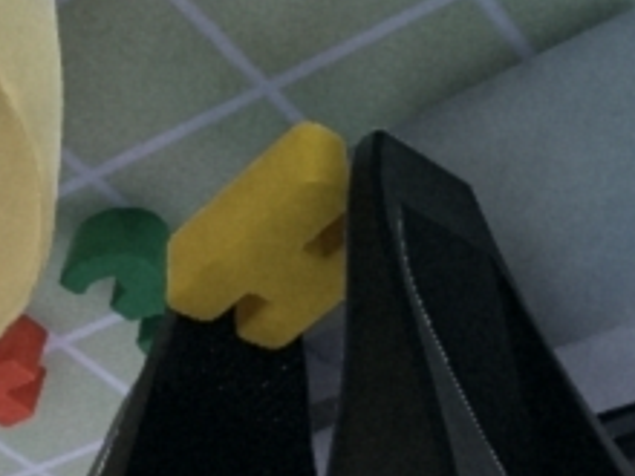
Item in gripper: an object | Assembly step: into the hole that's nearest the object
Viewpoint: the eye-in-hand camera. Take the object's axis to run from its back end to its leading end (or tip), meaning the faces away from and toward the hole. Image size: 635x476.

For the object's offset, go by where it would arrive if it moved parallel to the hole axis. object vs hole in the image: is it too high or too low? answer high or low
high
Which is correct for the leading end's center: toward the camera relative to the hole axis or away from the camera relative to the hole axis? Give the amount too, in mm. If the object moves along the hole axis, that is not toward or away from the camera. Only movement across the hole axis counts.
toward, 1.7 mm
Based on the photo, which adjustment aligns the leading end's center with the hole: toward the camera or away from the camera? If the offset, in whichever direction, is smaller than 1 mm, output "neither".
away
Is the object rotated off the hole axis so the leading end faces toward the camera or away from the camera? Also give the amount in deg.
0°
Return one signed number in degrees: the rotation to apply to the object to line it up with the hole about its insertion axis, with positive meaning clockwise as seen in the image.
8
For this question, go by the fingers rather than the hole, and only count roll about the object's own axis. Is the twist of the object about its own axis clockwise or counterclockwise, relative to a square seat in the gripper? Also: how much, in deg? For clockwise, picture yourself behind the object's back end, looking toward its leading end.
counterclockwise, 4°
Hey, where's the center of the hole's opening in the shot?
(380, 342)
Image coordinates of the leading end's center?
(345, 264)
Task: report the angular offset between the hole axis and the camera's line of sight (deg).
48°
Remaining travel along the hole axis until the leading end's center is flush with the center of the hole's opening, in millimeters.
16.1 mm
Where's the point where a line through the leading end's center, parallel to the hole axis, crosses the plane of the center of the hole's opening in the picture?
(407, 316)
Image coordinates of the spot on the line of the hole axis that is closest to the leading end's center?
(317, 291)
